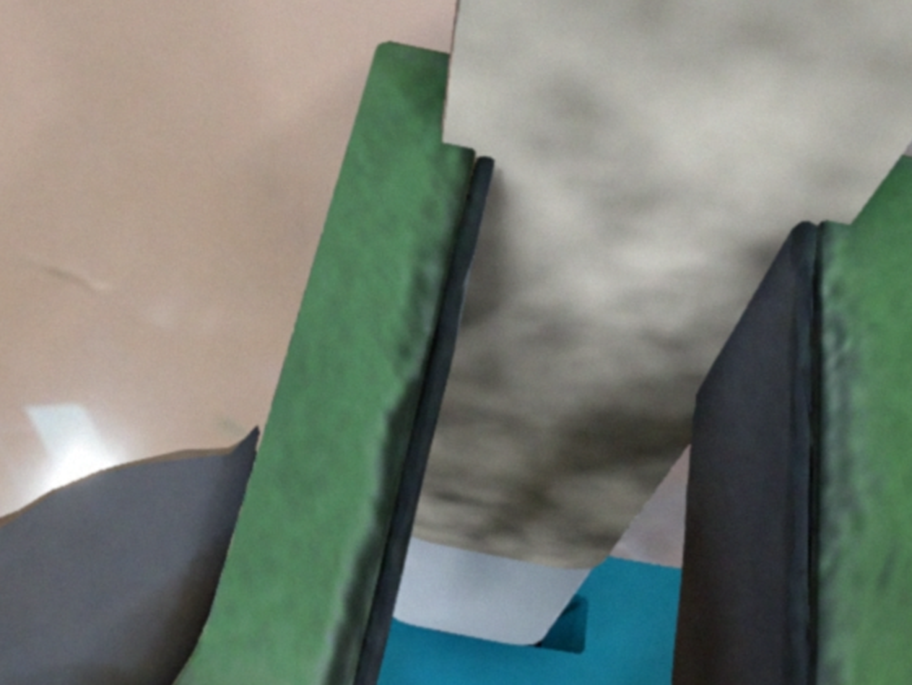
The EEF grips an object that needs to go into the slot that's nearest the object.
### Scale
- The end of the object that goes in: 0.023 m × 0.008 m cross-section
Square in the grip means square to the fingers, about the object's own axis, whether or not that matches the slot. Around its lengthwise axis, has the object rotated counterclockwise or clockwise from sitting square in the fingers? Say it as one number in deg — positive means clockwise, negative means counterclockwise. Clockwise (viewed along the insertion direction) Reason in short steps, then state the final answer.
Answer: Across its leading end, its midline runs from (401, 596) to (530, 621)
Square in the fingers, that would run from (401, 596) to (530, 621)
So it's rolled about 0°
=> 0
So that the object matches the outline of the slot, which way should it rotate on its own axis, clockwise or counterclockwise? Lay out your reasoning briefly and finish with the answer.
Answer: Across its leading end, its midline runs from (401, 596) to (530, 621)
Matched to the slot, that would run from (400, 598) to (531, 619)
So it's rolled about 2° clockwise
=> counterclockwise
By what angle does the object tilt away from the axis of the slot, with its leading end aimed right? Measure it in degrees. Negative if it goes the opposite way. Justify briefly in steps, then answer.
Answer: Leading end at (466, 609)
50 mm back along its center line: (512, 490)
If it were straight, that would be at (535, 540)
The difference has a component of 22.6 px left
At about 9.09 px/mm, that's 22.6 / 9.09 = 2.5 mm
Its rear end leans asin(2.5 / 50) = 3° that way, so its leading end points right
=> 3
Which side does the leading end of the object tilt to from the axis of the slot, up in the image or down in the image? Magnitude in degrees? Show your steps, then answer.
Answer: Leading end at (466, 609)
50 mm back along its center line: (512, 490)
If it were straight, that would be at (535, 540)
The difference has a component of 49.3 px up in the image
At about 9.22 px/mm, that's 49.3 / 9.22 = 5.3 mm
Its rear end leans asin(5.3 / 50) = 6° that way, so its leading end points down in the image
=> 6° down
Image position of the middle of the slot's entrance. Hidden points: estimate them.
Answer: (512, 612)
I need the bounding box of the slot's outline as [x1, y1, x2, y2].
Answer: [432, 571, 589, 654]
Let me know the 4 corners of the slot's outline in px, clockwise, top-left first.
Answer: (442, 571), (589, 596), (584, 654), (432, 629)
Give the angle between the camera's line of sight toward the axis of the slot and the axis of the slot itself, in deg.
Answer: 14
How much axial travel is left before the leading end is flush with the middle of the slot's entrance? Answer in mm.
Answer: Hard to tell when looking along the axis: about 0 to 7 mm. A side view would settle it.
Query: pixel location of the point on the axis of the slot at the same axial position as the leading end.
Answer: (517, 609)
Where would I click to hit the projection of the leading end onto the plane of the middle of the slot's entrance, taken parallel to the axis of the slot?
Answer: (462, 612)
